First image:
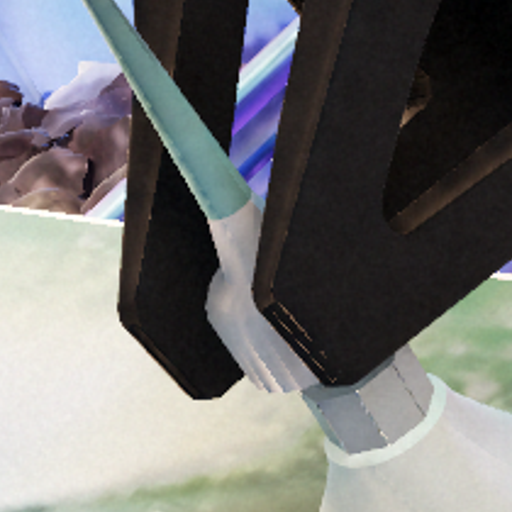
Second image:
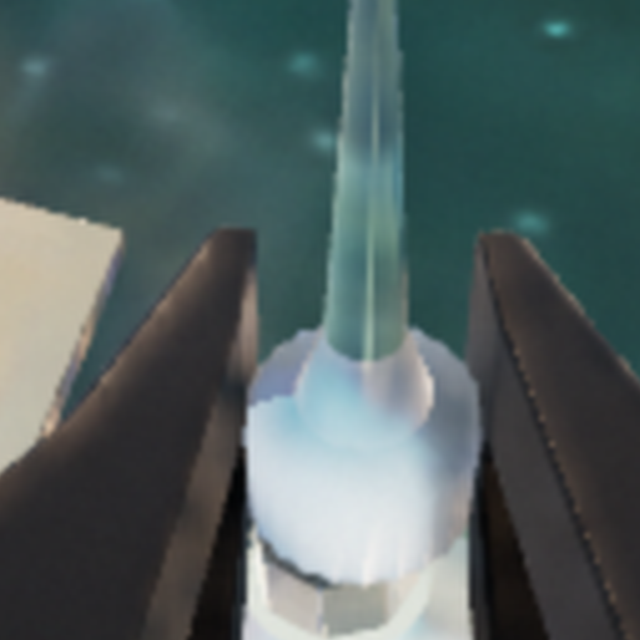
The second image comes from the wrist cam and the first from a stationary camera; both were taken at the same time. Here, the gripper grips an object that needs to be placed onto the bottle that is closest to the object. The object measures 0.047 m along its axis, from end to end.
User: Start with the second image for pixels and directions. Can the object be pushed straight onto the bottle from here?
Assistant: No. Move the object 1.9 mm left. Then slide it straight on.
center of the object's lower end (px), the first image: (319, 341)
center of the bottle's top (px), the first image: (348, 360)
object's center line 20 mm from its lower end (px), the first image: (221, 192)
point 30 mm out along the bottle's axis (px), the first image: (206, 131)
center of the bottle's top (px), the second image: (334, 516)
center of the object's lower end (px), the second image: (360, 489)
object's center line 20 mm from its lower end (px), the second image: (365, 313)
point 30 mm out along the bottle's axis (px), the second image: (328, 245)
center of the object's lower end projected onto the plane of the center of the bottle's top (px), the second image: (361, 512)
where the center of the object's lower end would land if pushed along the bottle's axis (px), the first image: (333, 363)
